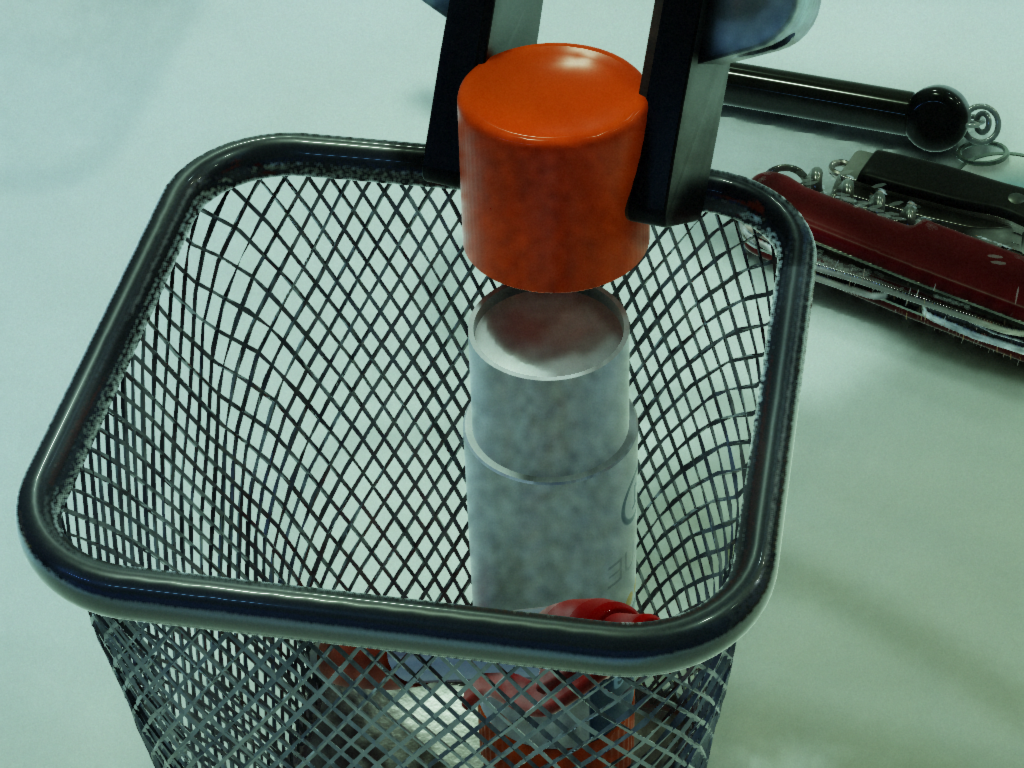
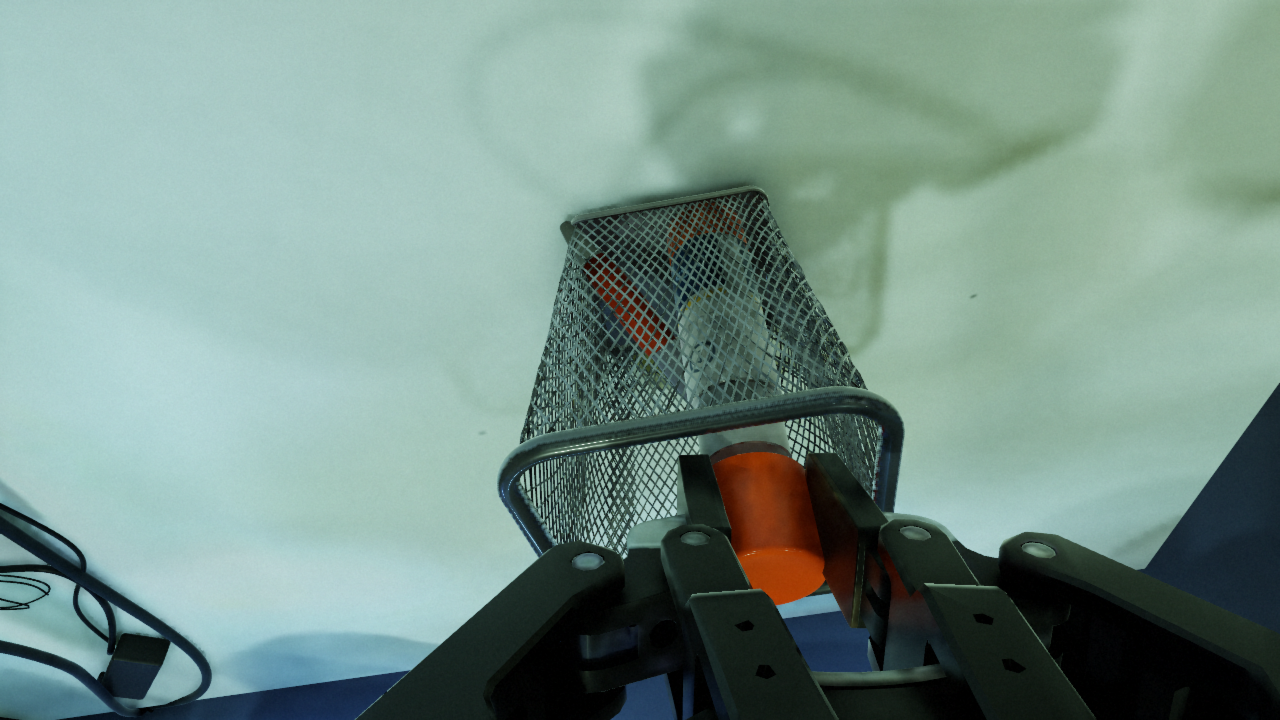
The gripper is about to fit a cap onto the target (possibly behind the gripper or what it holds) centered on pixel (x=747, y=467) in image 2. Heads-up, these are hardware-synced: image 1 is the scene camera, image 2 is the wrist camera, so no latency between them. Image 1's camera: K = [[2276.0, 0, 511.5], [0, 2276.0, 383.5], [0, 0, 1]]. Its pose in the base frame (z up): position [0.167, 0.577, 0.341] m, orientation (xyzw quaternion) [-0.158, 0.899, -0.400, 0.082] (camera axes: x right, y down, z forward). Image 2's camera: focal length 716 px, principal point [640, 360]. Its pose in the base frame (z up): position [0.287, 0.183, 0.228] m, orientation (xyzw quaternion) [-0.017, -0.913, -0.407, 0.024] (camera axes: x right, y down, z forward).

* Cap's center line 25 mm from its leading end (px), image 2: [767, 580]
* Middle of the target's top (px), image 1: [548, 326]
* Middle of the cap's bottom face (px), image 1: [556, 238]

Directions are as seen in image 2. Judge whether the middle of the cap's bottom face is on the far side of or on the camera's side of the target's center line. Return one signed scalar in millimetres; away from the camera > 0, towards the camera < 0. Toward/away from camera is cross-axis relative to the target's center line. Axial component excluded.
-7.8

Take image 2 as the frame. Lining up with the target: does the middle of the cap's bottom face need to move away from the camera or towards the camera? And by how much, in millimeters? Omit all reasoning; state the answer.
Away, 7.8 mm
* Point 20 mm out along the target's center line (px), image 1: [547, 217]

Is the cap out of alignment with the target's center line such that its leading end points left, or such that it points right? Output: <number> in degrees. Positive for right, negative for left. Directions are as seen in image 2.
1
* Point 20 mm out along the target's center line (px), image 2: [760, 536]
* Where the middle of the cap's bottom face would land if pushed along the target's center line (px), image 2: [744, 450]

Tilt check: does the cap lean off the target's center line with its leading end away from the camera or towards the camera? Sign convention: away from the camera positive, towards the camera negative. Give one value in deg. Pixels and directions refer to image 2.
3

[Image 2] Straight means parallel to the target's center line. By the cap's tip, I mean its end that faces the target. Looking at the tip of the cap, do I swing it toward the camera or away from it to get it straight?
Toward
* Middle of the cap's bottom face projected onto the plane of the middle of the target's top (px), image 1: [556, 292]
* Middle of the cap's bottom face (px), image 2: [751, 485]

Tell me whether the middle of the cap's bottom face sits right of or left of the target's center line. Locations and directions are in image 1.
Right

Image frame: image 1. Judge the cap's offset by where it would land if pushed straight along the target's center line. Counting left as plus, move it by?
1.2 mm
